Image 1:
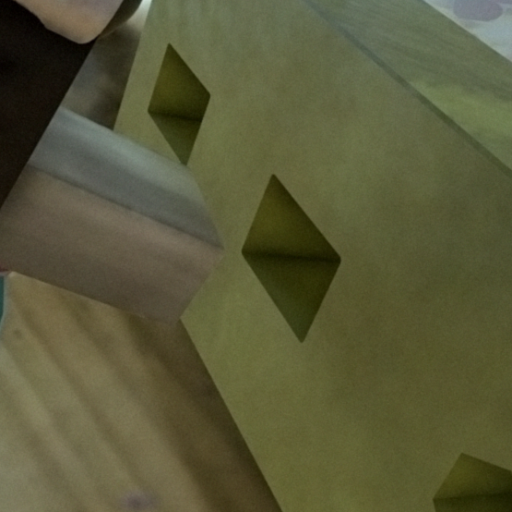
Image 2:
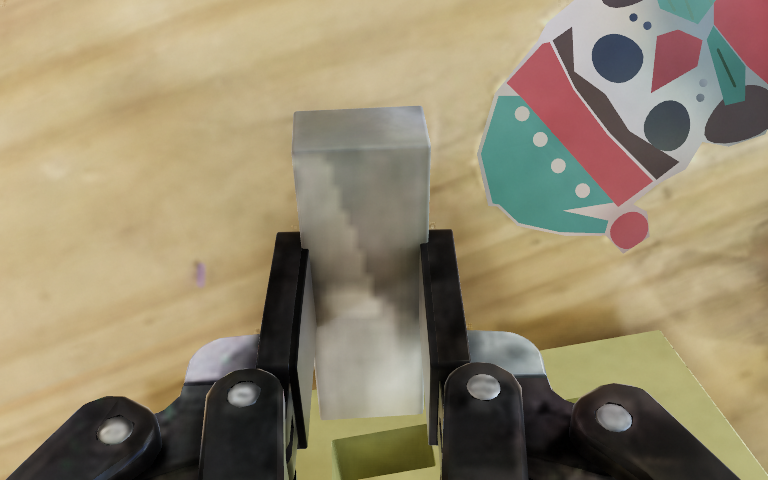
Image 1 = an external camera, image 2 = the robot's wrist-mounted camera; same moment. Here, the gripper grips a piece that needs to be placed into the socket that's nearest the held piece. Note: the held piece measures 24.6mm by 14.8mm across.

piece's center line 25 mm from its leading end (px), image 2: [367, 321]
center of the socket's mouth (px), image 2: [381, 452]
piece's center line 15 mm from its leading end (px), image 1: [94, 207]
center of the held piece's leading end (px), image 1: [182, 244]
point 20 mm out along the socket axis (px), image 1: [175, 244]
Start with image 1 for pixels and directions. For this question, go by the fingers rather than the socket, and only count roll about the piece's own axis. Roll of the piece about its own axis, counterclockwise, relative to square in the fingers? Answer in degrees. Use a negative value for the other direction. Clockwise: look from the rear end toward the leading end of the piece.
+3
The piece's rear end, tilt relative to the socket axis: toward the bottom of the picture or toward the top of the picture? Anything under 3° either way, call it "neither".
up
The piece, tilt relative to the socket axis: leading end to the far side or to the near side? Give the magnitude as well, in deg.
1° to the far side
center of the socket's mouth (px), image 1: [286, 255]
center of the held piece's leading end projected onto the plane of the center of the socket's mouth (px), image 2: [382, 452]
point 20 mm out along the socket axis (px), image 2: [368, 389]
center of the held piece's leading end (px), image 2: [370, 394]
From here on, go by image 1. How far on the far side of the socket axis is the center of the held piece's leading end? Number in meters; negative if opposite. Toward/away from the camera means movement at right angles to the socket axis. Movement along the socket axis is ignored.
0.000
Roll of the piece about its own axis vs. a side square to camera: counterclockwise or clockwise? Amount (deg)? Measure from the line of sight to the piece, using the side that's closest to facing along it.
25° clockwise
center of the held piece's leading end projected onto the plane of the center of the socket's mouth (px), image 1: [286, 254]
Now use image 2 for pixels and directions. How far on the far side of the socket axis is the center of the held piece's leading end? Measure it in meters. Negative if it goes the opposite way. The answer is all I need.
0.000
